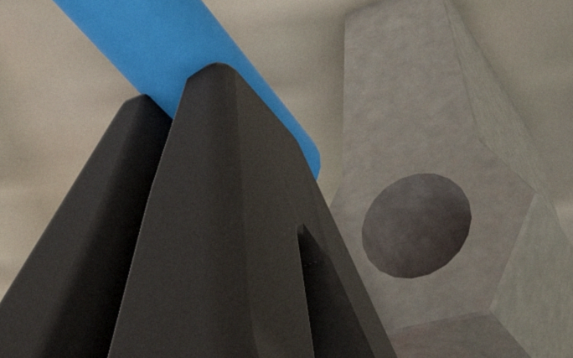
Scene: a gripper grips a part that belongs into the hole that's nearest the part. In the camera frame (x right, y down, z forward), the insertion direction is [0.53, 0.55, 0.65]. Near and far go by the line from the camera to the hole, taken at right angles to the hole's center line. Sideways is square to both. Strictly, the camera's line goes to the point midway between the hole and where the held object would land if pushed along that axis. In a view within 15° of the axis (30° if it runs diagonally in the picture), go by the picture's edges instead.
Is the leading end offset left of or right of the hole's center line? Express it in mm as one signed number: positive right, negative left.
-7.0
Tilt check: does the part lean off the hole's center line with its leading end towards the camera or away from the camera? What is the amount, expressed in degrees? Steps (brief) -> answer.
Leading end at (281, 175)
20 mm back along its center line: (187, 66)
If it were straight, that would be at (170, 66)
The difference has a component of 11.2 px towards the camera
At about 6.88 px/mm, that's 11.2 / 6.88 = 1.6 mm
Its rear end leans asin(1.6 / 20) = 5° that way, so its leading end points away from the camera
So: 5 degrees away
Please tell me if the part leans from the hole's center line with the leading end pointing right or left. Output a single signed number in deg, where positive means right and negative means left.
-3
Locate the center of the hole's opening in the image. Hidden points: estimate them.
(414, 224)
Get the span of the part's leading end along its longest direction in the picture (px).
92
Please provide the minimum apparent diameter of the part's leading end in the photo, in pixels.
72
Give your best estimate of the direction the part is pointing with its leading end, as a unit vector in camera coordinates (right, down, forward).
[0.46, 0.54, 0.71]
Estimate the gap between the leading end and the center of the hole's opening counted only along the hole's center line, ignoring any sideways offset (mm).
20.7
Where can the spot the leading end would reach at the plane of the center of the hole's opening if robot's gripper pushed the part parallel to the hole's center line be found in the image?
(367, 261)
